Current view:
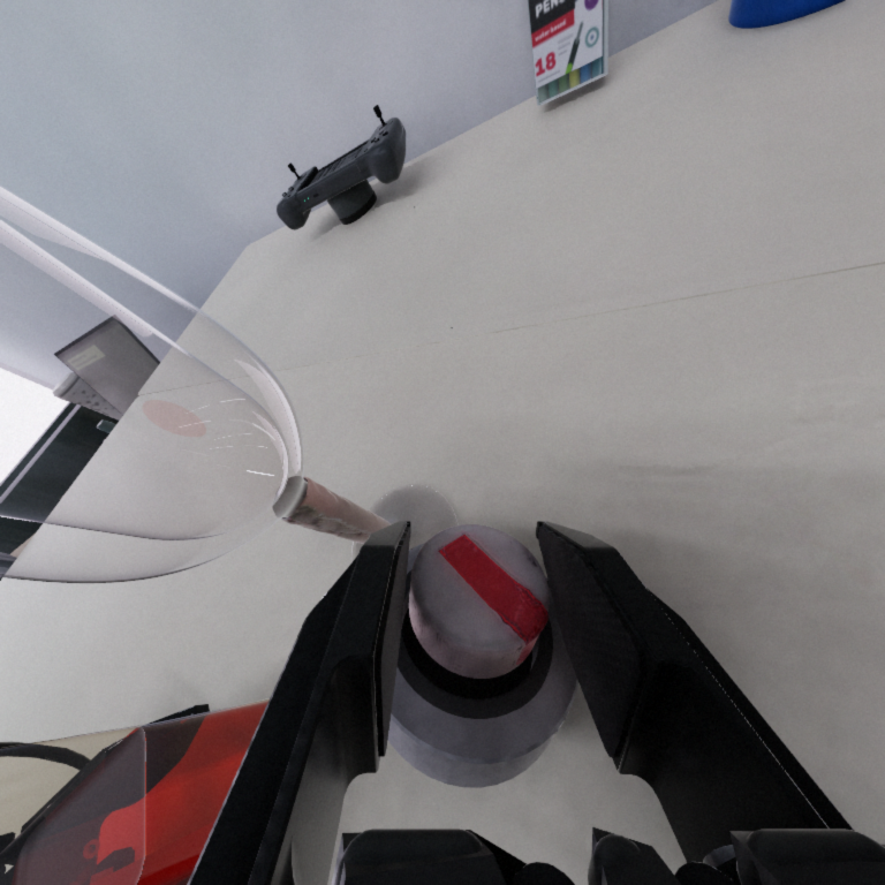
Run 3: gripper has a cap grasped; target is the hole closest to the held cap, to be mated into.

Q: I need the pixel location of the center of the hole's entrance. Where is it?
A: (469, 617)
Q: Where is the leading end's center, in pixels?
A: (473, 603)
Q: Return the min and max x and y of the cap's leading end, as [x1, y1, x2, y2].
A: [408, 549, 538, 678]
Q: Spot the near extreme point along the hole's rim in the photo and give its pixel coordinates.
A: (454, 695)
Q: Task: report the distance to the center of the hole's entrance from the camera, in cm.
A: 11.2 cm
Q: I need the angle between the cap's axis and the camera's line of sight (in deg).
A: 30
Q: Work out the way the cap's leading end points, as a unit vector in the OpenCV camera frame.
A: [-0.08, 0.82, 0.57]
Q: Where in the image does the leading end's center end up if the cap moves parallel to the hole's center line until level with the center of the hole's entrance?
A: (471, 612)
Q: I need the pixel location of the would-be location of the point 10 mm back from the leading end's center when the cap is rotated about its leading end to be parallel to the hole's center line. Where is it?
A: (477, 582)
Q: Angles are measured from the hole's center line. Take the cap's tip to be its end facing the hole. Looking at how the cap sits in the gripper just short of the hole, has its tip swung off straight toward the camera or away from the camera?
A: Its tip has swung 3° away from the camera.
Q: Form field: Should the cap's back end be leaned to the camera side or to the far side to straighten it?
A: The back end should be leaned 3° to the far side.
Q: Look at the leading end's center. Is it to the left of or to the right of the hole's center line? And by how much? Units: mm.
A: 0.2 mm right
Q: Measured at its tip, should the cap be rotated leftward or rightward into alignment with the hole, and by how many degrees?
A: Rightward, 2°
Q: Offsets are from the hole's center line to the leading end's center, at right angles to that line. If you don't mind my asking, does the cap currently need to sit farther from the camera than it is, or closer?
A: closer
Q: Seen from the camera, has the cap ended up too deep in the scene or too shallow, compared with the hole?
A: Too deep
